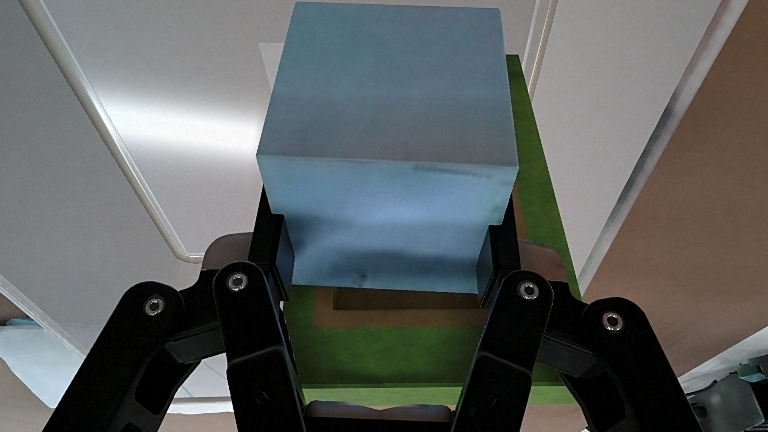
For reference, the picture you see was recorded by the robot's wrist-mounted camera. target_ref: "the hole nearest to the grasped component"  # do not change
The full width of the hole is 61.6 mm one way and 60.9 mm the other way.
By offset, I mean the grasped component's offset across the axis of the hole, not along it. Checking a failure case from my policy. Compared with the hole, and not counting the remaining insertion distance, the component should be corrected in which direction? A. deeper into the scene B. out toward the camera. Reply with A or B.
B

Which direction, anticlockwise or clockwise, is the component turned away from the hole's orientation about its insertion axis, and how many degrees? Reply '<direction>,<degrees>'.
clockwise,4

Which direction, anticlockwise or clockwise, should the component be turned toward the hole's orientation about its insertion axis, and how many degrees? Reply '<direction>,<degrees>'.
anticlockwise,4

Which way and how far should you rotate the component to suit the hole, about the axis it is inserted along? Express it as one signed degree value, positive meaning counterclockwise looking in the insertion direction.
+4°

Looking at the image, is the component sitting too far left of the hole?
Yes

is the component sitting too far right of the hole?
no
